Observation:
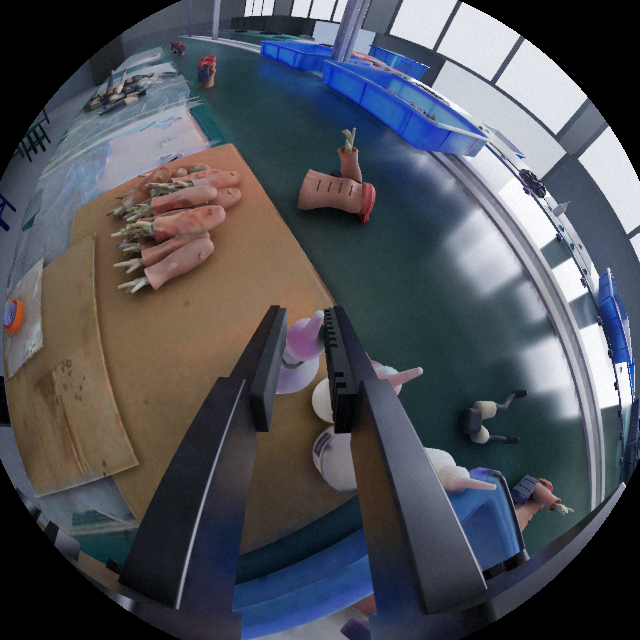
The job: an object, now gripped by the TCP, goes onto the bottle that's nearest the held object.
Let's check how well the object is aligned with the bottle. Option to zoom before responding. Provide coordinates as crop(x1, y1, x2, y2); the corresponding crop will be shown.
crop(250, 290, 350, 390)
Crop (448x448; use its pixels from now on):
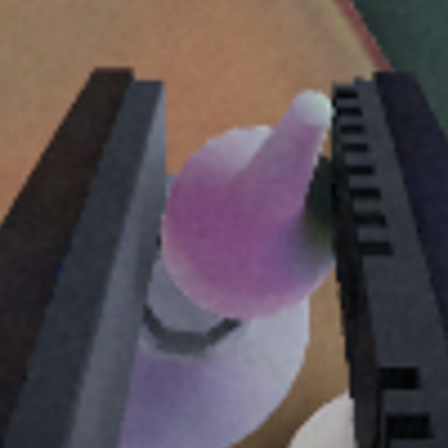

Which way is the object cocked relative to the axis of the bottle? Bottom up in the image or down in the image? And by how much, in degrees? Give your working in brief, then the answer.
Bottom at (244, 238)
30 mm back along its center line: (294, 131)
If it were straight, that would be at (303, 136)
The difference has a component of 5.2 px up in the image
At about 13.31 px/mm, that's 5.2 / 13.31 = 0.4 mm
Its top leans asin(0.4 / 30) = 1° that way, so its bottom points down in the image
=> 1° down

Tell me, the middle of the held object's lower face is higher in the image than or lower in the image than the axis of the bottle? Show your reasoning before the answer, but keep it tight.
Bottom at (244, 238), bottle at (190, 284)
Gap along the axis ≈ 1.4 mm
Pushed straight on, it lands at (242, 241)
Its miss has a component of 45.2 px up in the image
Scale that way ≈ 10.01 px/mm
Offset = 45.2 / 10.01 = 4.5 mm
=> higher

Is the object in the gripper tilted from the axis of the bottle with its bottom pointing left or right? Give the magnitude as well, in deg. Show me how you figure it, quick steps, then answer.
Bottom at (244, 238)
30 mm back along its center line: (294, 131)
If it were straight, that would be at (303, 136)
The difference has a component of 8.7 px left
At about 13.93 px/mm, that's 8.7 / 13.93 = 0.6 mm
Its top leans asin(0.6 / 30) = 1° that way, so its bottom points right
=> 1° right
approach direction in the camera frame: [-0.20, 0.33, 0.92]
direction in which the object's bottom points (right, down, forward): [-0.18, 0.34, 0.92]
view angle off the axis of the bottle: 13°
